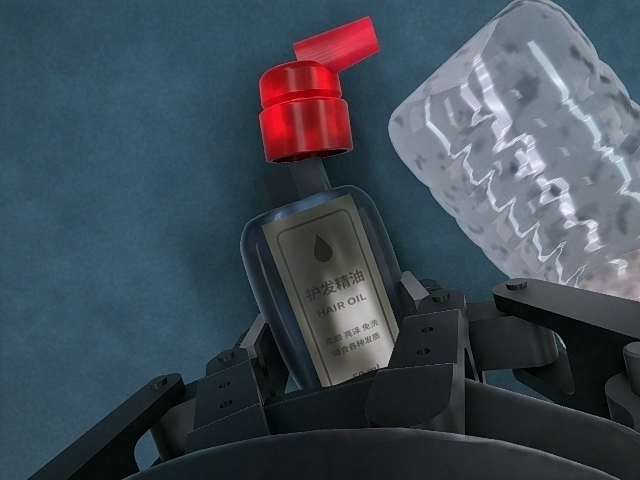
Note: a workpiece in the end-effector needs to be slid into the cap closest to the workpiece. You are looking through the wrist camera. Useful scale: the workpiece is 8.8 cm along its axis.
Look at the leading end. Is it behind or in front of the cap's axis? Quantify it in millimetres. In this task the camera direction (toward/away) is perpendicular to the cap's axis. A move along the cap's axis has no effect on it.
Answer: Can't tell exactly from this view: somewhere between 3 mm in front and 11 mm behind. A closer look or another angle would help.

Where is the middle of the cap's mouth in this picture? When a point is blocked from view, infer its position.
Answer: (309, 156)

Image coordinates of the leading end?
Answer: (286, 168)

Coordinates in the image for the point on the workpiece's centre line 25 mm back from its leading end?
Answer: (310, 233)

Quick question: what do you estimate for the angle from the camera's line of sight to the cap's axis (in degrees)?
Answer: 84

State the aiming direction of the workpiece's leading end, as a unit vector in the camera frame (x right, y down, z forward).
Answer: [-0.34, -0.93, -0.11]

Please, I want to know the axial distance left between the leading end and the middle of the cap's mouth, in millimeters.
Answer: 3

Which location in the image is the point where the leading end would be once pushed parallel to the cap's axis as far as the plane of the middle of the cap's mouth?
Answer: (284, 159)

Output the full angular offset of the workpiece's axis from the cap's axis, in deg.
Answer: 11
